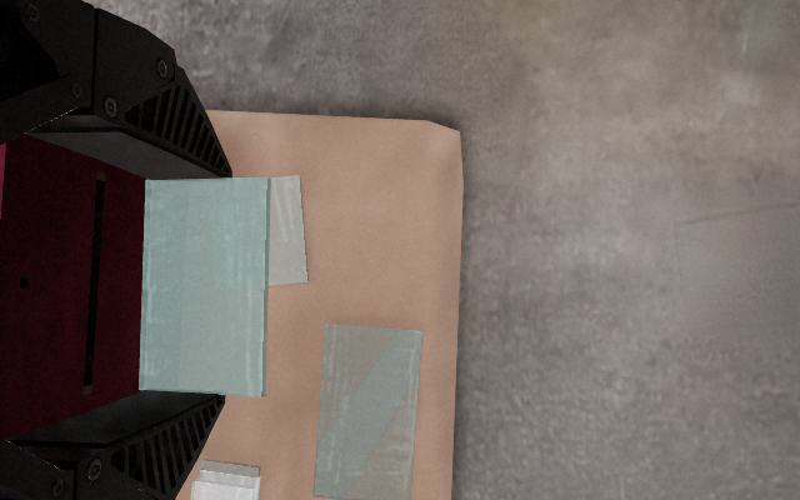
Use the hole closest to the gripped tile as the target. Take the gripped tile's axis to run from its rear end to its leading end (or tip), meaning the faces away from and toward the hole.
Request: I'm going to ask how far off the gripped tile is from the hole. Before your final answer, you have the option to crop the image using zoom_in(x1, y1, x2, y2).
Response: zoom_in(20, 70, 450, 500)
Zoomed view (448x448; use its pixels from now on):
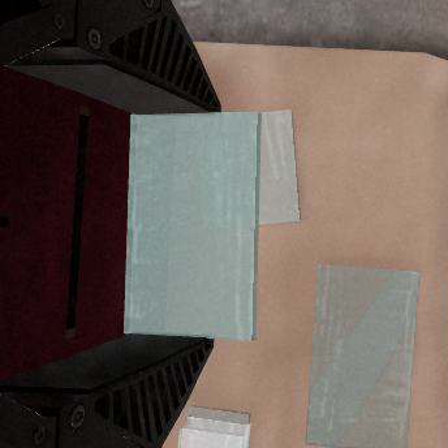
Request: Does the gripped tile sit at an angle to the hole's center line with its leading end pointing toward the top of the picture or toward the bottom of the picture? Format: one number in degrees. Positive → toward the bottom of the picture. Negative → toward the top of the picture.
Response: 1
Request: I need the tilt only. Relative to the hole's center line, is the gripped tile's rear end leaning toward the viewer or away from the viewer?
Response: Toward
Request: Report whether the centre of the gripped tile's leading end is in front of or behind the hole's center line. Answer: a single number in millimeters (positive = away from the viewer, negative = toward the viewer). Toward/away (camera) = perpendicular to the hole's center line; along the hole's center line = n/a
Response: -5.6
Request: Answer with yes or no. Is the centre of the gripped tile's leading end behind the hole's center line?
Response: No
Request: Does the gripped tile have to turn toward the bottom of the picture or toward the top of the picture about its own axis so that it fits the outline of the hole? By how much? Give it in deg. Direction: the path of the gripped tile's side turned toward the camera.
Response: Up, 1°
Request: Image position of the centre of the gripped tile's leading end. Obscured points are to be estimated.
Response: (130, 222)
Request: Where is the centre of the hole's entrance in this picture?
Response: (77, 221)
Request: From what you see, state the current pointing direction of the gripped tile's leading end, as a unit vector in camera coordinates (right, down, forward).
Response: [-0.98, -0.01, 0.19]
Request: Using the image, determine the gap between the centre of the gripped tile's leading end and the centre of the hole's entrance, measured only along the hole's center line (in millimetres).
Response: 22.2 mm
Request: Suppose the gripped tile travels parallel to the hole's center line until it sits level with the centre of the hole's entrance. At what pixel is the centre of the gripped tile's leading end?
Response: (66, 220)
